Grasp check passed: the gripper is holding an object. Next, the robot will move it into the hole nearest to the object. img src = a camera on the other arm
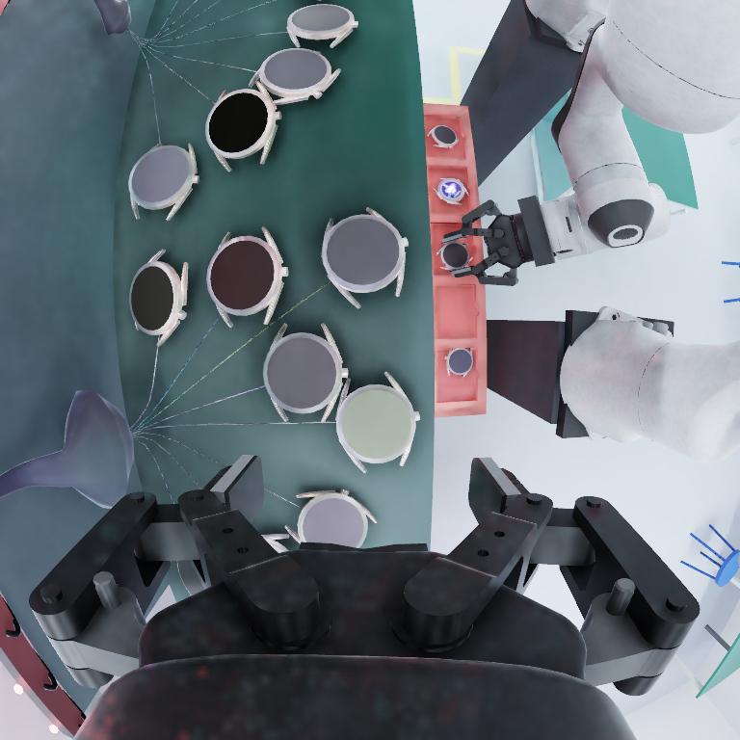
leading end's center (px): (454,256)
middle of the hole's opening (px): (453,248)
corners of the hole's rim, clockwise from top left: (427,221), (474,223), (477,275), (430,275)
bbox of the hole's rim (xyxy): [427, 221, 477, 275]
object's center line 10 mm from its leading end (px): (455,255)
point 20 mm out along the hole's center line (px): (456,246)
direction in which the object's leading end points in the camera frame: [0.03, -0.10, 0.99]
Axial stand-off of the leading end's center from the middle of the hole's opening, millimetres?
Unclear from this far: probably 0 to 18 mm. A closer look would help.
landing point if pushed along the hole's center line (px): (452,257)
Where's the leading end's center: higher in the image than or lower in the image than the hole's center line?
lower
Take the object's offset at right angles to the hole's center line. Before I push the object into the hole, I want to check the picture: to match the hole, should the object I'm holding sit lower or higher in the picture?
higher
